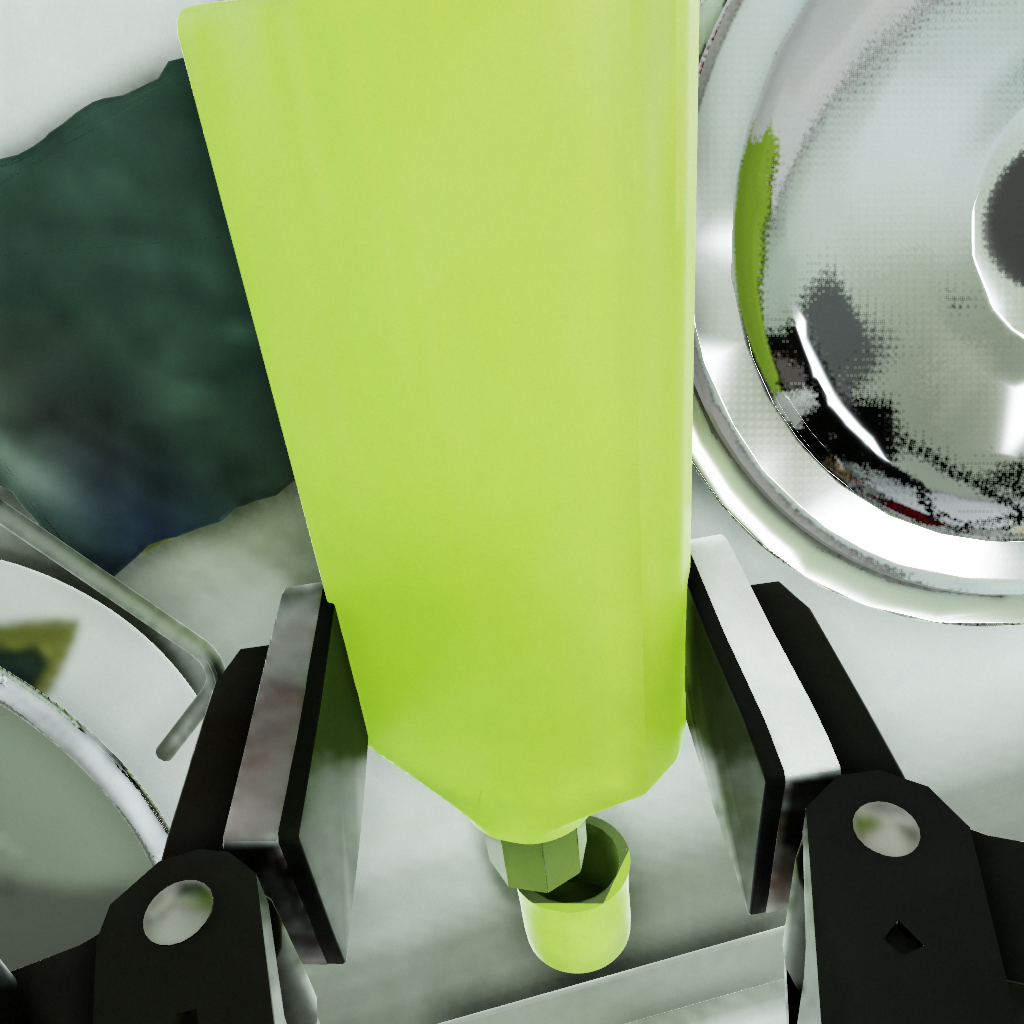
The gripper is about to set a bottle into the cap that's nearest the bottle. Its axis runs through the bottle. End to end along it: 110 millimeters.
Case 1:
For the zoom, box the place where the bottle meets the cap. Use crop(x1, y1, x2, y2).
crop(260, 454, 830, 1024)
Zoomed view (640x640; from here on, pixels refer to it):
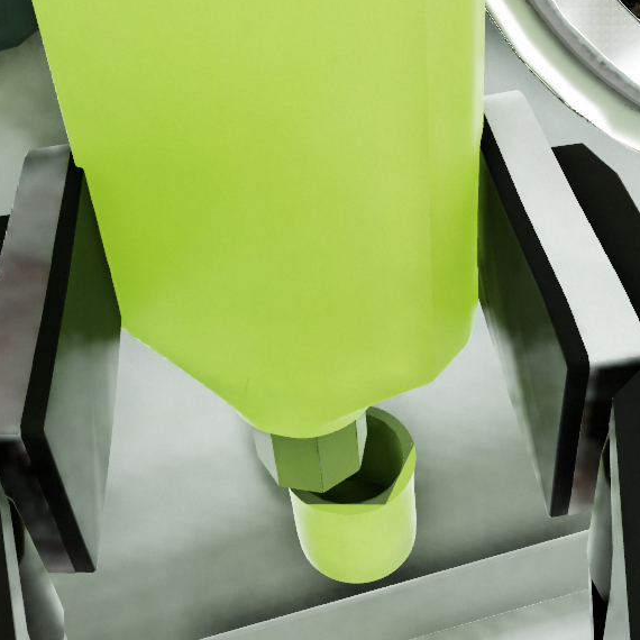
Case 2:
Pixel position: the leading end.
(312, 443)
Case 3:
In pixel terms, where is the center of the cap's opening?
(348, 456)
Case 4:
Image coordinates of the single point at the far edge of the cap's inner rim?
(341, 412)
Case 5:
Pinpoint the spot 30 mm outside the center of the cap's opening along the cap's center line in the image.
(328, 299)
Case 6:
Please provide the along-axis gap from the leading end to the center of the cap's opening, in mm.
13.4
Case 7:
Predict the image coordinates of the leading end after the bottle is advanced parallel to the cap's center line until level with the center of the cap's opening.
(322, 510)
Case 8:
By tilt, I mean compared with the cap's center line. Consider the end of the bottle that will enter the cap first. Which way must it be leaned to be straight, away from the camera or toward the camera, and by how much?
Toward the camera, 4°
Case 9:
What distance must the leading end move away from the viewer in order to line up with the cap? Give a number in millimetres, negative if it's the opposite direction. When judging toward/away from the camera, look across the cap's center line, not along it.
8.5
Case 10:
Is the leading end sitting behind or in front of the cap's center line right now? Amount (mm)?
8.5 mm in front
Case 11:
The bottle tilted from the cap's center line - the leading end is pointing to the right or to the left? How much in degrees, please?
1 deg left
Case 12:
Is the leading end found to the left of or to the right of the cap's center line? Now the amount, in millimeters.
4.7 mm left
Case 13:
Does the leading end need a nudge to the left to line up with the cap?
No
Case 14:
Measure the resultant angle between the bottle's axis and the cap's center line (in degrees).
4
